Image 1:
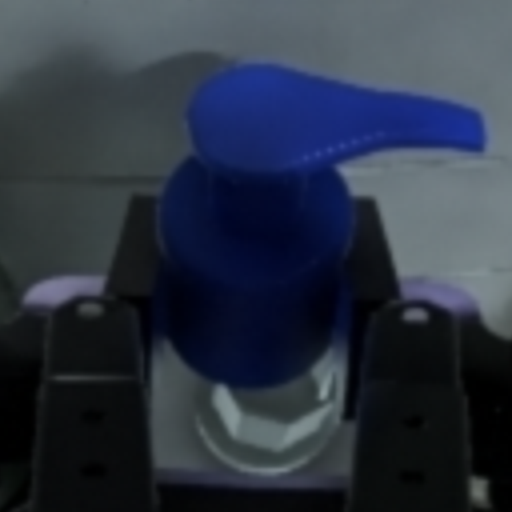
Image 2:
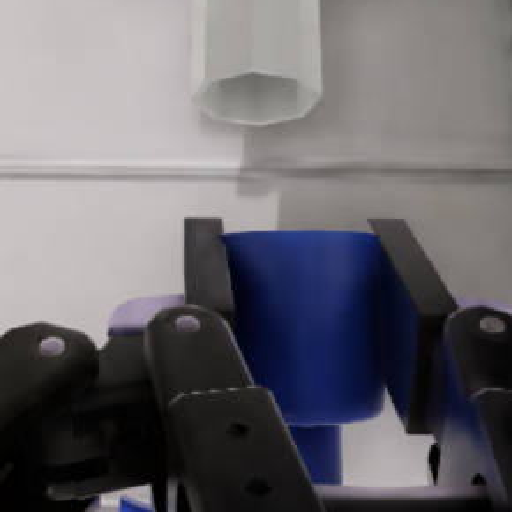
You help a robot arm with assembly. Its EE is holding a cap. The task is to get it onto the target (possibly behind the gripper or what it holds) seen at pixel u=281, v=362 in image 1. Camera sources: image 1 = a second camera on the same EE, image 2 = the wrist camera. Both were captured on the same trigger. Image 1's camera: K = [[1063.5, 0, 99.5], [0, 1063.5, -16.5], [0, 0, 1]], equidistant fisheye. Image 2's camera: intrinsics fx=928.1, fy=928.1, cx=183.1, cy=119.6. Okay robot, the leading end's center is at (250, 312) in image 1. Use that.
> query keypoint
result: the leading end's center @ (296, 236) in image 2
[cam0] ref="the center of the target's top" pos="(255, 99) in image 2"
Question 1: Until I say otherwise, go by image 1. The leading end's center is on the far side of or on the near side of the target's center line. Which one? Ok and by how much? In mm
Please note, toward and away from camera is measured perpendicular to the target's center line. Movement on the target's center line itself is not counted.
0 mm
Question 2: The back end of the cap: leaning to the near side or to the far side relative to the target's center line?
Far side
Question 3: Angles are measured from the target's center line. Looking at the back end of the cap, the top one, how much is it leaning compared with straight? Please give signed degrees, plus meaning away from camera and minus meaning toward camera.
+12.6°
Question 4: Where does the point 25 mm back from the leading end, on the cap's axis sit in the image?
(255, 227)
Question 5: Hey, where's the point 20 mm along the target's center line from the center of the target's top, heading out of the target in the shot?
(290, 333)
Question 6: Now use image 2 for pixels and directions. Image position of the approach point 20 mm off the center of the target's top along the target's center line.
(256, 198)
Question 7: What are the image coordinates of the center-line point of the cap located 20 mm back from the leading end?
(298, 349)
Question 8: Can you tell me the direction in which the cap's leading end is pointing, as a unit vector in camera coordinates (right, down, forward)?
[0.00, -0.98, 0.19]
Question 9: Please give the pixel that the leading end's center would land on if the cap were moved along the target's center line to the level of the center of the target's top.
(293, 104)
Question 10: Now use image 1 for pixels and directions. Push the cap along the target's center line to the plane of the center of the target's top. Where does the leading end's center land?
(243, 352)
